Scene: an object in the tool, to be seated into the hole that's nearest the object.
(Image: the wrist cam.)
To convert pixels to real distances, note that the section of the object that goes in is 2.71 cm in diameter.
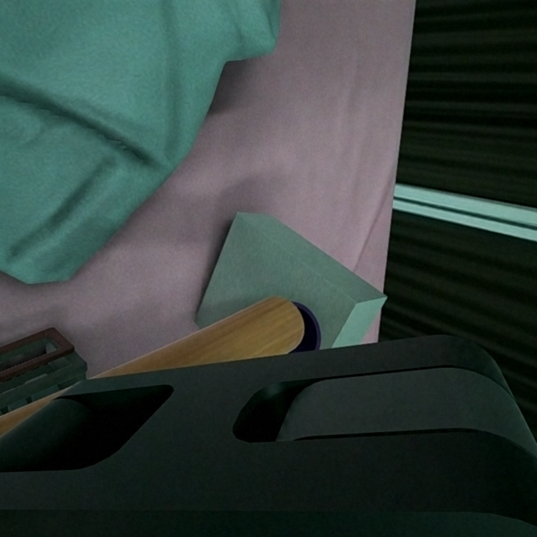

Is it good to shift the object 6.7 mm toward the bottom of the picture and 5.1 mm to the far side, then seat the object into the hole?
No. Tilt the object's rear end 10° toward the top of the picture and 7° to the far side, pivoting on its leading end. Then make that move, and slide it straight in.
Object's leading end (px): (280,322)
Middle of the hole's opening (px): (294,333)
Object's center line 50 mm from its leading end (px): (214,361)
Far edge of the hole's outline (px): (274,338)
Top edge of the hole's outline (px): (287,306)
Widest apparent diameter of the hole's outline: 56 px
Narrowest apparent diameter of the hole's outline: 43 px
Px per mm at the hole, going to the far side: 1.5
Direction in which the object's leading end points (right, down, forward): [0.52, -0.18, 0.84]
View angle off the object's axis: 35°
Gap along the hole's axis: 14.2 mm
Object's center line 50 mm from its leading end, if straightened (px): (197,341)
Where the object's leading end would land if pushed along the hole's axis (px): (298,318)
